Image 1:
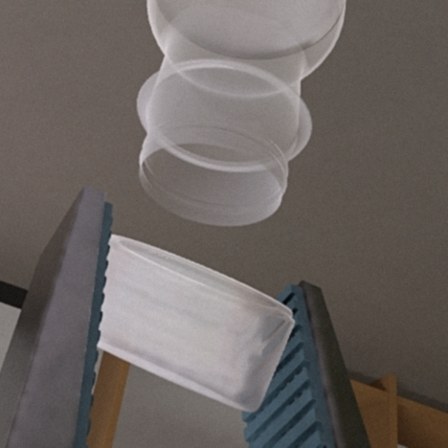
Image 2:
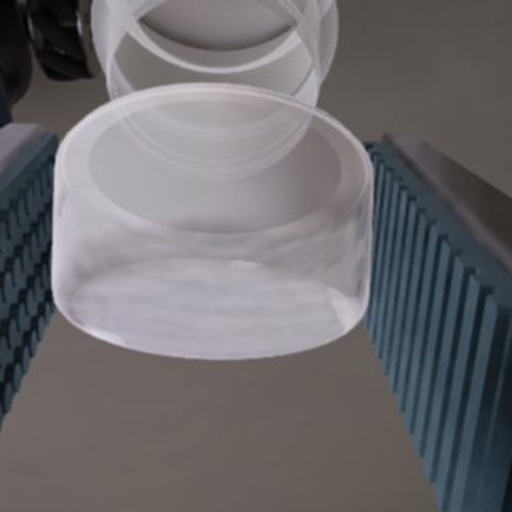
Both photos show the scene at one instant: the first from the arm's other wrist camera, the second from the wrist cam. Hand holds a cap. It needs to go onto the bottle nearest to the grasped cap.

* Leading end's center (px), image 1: (196,273)
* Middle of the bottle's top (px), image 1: (211,176)
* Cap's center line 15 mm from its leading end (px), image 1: (169,345)
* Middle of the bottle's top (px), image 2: (213,85)
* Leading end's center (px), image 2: (215,177)
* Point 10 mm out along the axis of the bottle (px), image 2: (213,120)
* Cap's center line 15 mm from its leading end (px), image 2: (212,278)
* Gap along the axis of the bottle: 2.42 cm
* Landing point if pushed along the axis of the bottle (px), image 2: (216,84)
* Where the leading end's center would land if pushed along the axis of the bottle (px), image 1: (213,176)

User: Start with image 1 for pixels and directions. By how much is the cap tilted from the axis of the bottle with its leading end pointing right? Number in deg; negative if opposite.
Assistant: 10

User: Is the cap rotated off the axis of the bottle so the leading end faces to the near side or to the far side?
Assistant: Near side

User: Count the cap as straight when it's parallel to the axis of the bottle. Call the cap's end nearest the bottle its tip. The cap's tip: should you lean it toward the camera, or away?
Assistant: away

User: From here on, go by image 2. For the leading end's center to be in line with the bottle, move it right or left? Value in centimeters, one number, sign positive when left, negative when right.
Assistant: 0.04
